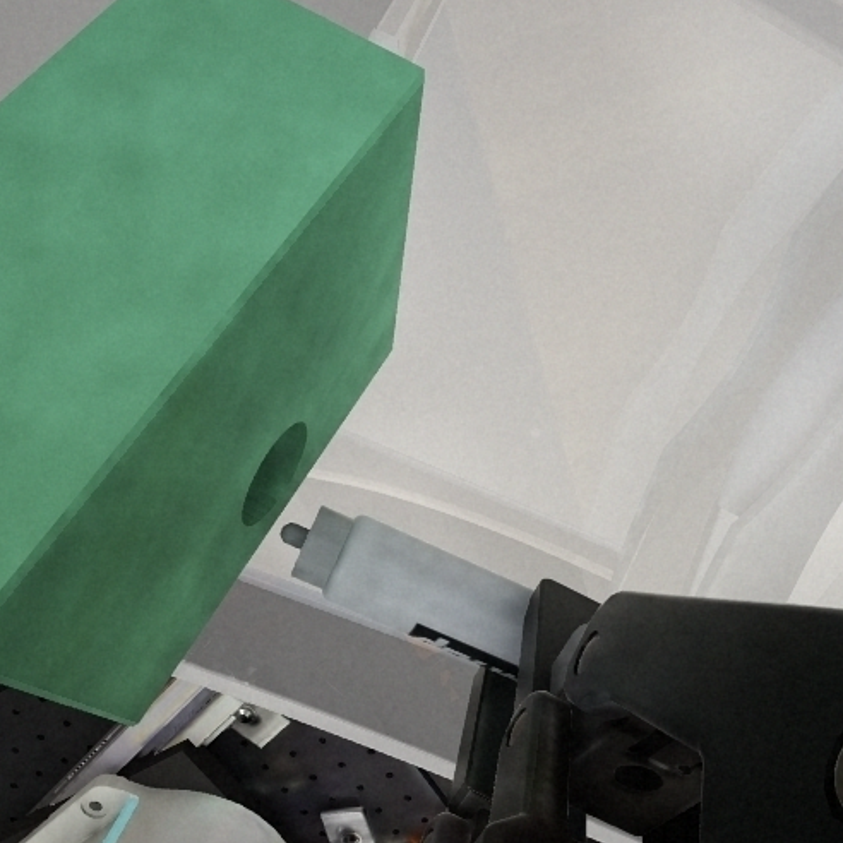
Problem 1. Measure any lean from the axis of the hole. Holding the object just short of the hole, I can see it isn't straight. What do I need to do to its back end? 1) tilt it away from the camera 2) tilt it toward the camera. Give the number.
2
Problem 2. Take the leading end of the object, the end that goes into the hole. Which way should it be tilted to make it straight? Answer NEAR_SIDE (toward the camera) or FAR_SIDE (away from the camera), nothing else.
FAR_SIDE
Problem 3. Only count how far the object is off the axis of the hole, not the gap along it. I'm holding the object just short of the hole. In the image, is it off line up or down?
down
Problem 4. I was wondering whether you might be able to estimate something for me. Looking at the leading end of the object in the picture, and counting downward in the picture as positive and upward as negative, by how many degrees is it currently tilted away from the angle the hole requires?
+5.2°
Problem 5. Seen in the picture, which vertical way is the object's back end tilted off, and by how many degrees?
Up, 5.2°
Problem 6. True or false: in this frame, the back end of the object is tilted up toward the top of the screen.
True
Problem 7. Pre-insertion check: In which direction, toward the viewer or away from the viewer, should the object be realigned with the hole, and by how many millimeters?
Toward the viewer, 8.2 mm
